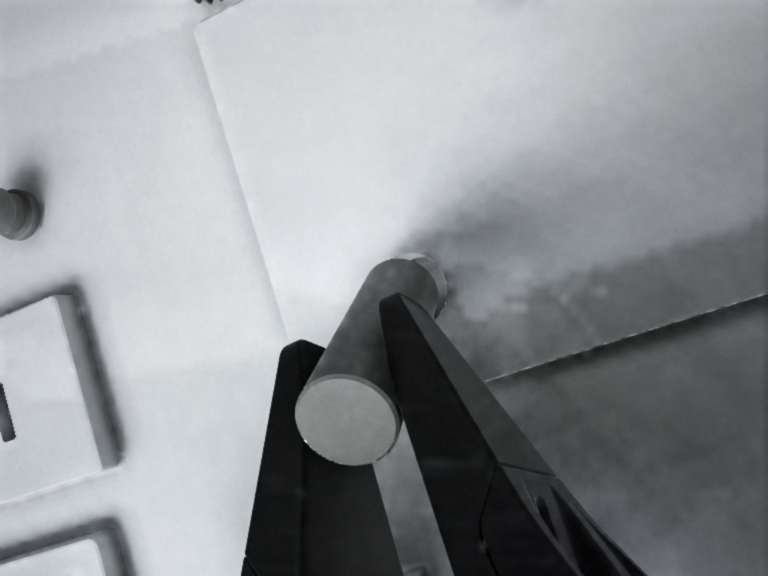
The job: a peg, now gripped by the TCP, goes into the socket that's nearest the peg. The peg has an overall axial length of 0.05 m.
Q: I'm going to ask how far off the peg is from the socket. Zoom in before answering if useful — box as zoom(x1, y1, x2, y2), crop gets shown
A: zoom(170, 160, 500, 490)
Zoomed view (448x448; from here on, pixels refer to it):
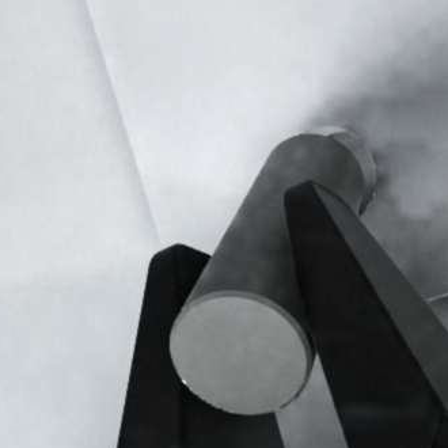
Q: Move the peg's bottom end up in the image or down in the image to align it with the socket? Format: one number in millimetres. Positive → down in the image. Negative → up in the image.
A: -1
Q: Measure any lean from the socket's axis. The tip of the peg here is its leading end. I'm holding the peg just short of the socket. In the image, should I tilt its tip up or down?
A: Down
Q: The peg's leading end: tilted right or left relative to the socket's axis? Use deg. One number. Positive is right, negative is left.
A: -4
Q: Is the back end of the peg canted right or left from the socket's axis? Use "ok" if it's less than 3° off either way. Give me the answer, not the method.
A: Right
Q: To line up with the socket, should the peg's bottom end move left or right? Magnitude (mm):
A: 0 mm
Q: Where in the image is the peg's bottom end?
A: (313, 180)
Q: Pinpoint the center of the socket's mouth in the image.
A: (325, 177)
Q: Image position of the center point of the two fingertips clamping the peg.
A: (243, 229)
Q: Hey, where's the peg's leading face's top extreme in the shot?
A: (309, 132)
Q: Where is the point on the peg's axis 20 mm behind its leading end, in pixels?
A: (289, 237)
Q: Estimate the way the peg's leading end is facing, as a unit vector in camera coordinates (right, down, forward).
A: [0.19, -0.38, 0.90]
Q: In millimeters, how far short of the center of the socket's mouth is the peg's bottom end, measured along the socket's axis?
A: Can't tell exactly when looking along the axis: probably 0 to 11 mm. A look from the side would settle it.
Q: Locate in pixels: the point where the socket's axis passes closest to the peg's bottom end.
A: (314, 176)
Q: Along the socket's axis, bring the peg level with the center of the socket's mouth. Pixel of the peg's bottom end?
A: (325, 181)
